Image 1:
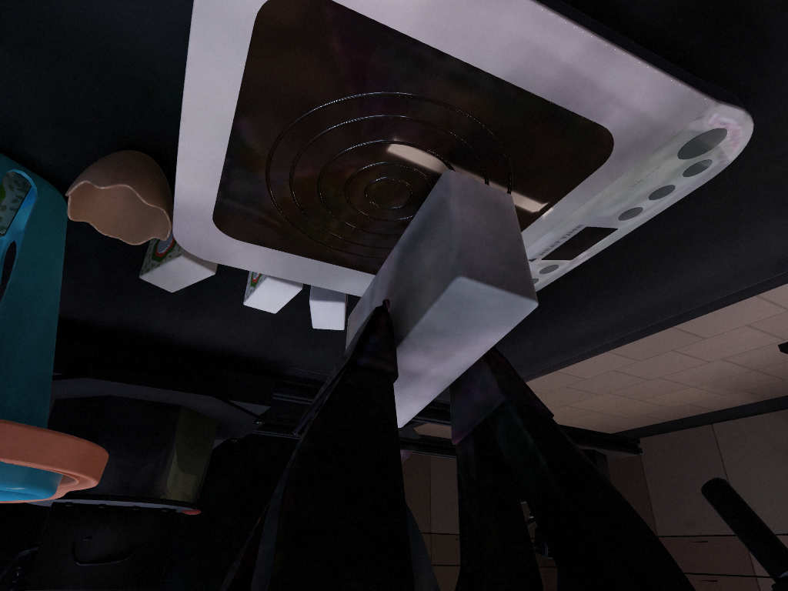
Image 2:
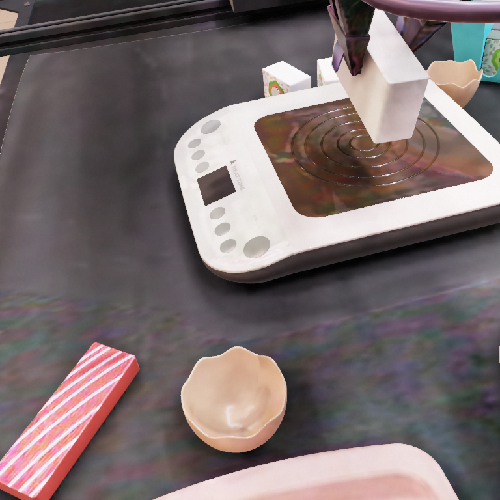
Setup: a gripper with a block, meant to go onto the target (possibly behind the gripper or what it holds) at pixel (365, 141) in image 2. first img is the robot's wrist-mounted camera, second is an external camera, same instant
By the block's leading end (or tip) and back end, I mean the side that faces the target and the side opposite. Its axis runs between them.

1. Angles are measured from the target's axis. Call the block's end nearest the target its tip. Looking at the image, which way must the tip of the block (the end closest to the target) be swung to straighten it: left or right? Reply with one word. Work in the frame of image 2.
right

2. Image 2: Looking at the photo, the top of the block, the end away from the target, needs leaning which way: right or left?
left

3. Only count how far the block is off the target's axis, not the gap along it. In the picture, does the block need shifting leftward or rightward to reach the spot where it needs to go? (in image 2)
It needs shifting leftward.

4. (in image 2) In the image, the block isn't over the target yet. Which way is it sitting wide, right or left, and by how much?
Right, 1 mm

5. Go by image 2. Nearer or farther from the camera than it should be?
nearer

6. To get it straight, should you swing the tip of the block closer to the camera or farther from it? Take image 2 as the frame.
closer

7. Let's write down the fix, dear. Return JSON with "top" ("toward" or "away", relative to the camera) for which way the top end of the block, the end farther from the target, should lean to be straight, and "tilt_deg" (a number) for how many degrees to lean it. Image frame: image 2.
{"top": "away", "tilt_deg": 8.7}

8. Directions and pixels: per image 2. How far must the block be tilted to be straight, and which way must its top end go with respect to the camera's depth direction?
8.7 degrees, top end away from the camera
